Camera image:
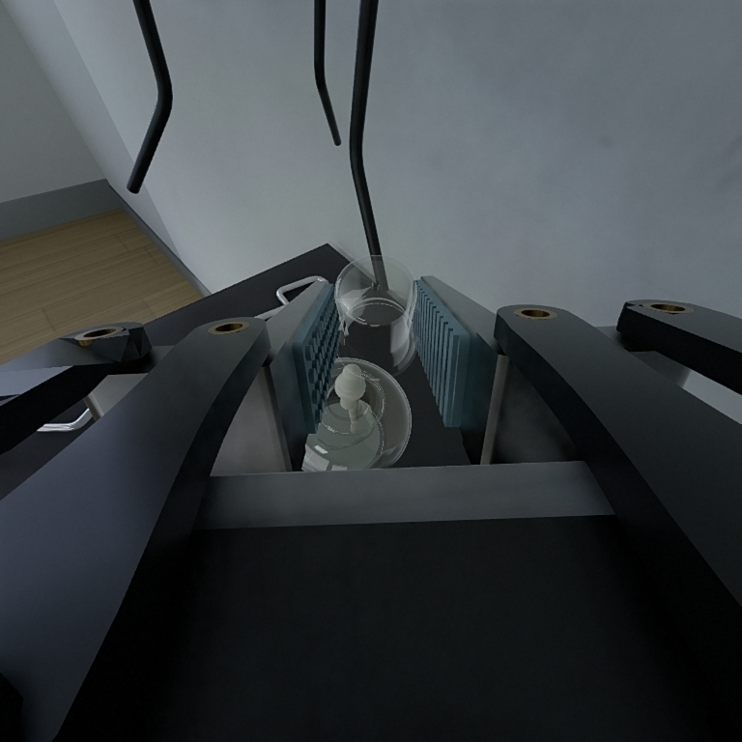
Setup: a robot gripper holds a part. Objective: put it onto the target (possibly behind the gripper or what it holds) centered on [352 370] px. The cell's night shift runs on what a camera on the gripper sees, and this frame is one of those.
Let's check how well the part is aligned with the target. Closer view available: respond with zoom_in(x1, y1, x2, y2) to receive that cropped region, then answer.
zoom_in(290, 270, 460, 440)
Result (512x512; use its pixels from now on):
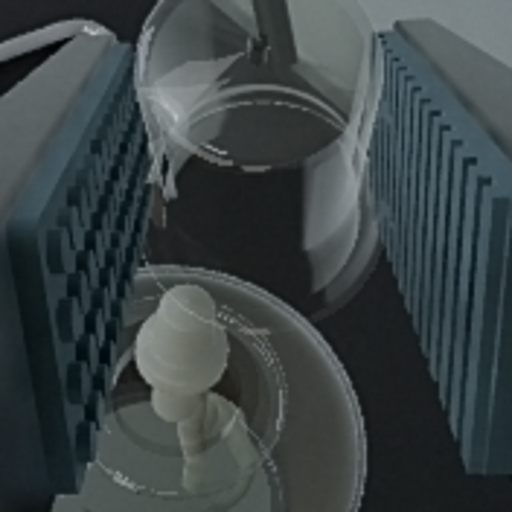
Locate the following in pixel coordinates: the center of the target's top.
[188, 302]
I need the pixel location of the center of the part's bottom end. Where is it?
[261, 214]
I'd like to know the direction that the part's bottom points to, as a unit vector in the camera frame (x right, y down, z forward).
[0.03, 0.28, 0.96]
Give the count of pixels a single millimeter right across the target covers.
5.6
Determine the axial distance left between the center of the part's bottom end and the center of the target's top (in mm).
37.9
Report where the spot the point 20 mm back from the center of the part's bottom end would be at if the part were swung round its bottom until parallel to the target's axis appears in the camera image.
[284, 113]
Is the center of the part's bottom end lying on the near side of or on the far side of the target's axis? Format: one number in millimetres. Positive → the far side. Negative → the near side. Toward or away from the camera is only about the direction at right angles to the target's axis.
-7.3
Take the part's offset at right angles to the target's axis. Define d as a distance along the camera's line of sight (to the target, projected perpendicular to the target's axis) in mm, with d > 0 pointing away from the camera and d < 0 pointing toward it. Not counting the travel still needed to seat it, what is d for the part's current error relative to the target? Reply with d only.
-7.3
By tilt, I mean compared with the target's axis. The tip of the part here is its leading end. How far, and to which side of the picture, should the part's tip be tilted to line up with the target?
6.1° to the left
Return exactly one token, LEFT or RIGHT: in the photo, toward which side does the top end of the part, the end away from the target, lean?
LEFT
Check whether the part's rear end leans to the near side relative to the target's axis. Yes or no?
Yes
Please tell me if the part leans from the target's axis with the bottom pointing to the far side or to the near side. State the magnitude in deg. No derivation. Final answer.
16.4 degrees to the far side
